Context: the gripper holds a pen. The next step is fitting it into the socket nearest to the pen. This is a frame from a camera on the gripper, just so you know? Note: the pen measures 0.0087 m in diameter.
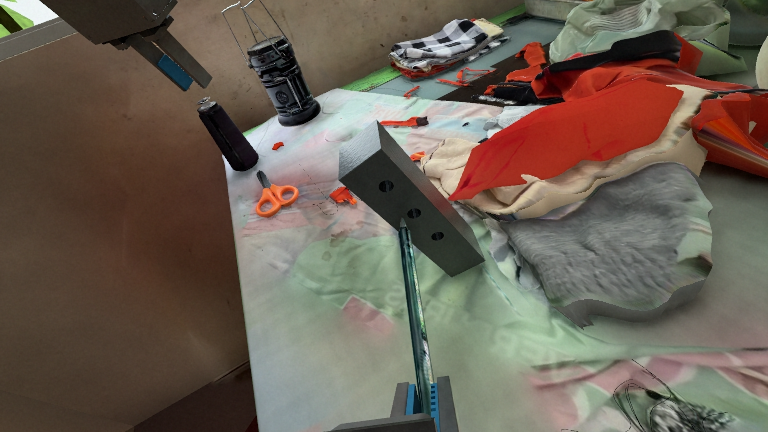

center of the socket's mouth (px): (414, 213)
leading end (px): (401, 216)
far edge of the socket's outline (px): (415, 218)
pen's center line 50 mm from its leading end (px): (410, 277)
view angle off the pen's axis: 51 degrees
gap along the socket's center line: 0.1 mm
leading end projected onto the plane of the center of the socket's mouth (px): (401, 216)
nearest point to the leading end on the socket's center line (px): (414, 213)
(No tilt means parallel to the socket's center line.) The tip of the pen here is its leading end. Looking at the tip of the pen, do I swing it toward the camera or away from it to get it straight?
Away
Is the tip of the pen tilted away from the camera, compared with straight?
No
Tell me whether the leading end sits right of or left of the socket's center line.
left
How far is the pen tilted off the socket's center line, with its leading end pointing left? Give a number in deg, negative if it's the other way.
-2
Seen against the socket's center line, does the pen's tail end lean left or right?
left
